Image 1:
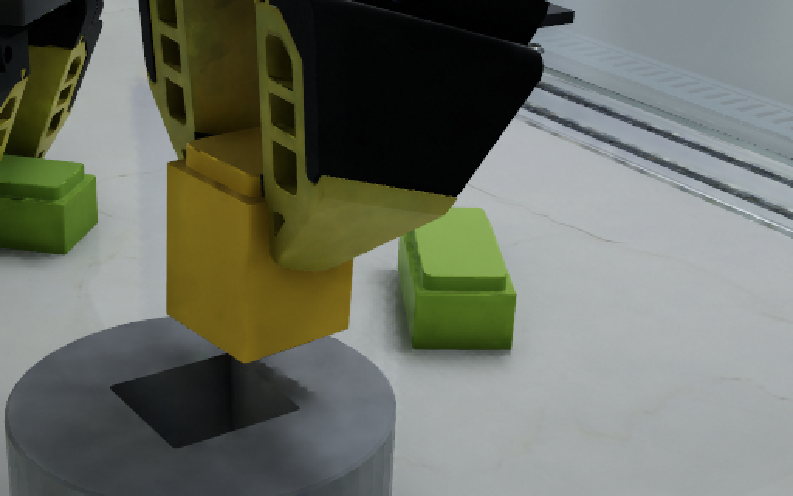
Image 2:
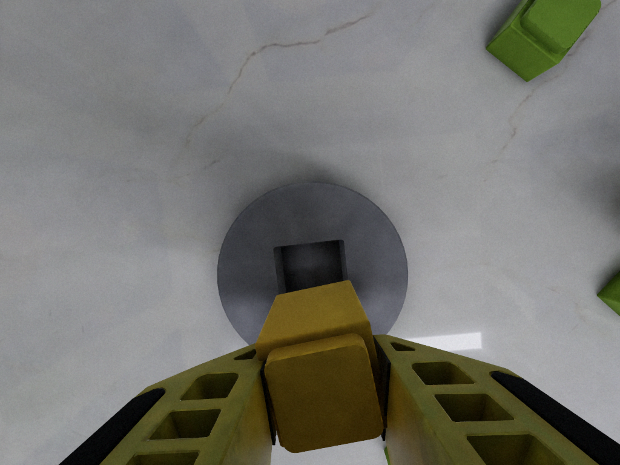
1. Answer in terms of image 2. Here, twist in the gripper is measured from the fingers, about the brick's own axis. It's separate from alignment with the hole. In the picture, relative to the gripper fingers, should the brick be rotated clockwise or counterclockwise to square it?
It should be rotated clockwise.
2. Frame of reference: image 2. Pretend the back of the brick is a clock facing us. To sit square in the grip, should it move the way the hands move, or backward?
It should move the way the hands move, 10°.
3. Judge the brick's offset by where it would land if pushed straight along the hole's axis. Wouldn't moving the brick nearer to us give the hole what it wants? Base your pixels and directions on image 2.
Yes
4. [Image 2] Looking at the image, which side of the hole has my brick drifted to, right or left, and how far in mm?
Right, 3 mm
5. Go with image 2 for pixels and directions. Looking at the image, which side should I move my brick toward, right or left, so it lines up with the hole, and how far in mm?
Left, 3 mm
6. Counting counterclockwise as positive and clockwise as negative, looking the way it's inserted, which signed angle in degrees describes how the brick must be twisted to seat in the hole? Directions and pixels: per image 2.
-6°
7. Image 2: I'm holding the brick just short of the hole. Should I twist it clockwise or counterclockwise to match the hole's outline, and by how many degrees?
Clockwise, 6 degrees.
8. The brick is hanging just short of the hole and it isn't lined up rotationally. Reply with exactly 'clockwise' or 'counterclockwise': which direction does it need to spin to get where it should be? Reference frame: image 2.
clockwise
